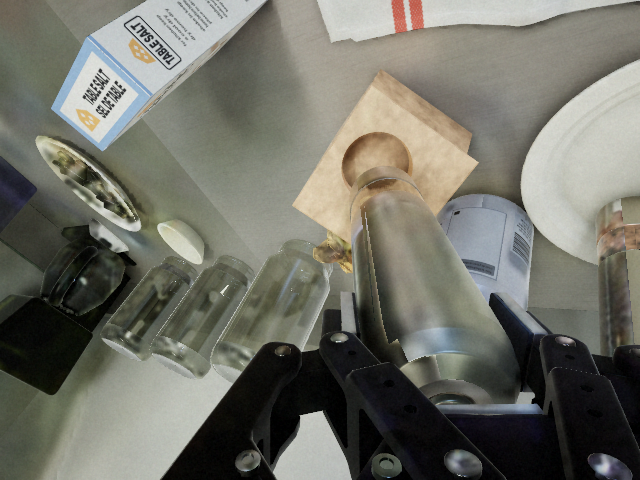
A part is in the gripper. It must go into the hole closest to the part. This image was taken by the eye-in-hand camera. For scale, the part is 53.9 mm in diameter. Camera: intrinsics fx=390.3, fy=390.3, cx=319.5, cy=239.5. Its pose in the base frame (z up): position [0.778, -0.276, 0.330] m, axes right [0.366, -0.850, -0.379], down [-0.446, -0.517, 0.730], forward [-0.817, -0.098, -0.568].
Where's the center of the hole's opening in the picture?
[376, 168]

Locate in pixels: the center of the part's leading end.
[383, 198]

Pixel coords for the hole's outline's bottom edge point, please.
[375, 203]

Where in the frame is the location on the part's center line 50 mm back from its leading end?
[390, 221]

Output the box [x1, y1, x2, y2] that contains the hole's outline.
[341, 131, 412, 203]

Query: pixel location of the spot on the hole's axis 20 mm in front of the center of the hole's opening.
[378, 172]

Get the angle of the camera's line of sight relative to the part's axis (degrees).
19 degrees

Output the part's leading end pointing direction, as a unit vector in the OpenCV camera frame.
[0.05, -0.41, 0.91]

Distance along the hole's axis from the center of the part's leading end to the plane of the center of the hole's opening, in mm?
Can't tell exactly when looking along the axis: roughly 0 to 29 mm. A look from the side would help.

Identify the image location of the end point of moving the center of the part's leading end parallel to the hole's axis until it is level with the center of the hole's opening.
[382, 195]

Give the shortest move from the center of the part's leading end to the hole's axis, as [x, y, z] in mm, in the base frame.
[12.9, 16.2, -9.7]

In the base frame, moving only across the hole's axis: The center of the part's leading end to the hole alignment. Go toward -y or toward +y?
+y

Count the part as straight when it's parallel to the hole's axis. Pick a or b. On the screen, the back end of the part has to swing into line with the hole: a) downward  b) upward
b

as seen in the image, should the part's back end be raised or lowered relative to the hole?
it should be raised.

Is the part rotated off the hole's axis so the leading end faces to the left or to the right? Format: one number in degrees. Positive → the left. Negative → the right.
2

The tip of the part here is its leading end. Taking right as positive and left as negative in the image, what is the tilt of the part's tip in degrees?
-2°

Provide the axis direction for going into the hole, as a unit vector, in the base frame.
[-0.60, 0.00, -0.80]

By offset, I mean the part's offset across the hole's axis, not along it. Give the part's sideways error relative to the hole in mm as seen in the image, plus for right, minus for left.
+5 mm

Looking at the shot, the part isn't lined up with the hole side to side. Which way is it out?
Right

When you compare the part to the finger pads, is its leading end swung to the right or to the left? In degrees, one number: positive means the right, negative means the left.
1

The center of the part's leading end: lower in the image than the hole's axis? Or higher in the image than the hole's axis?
lower

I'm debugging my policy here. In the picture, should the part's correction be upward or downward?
Upward
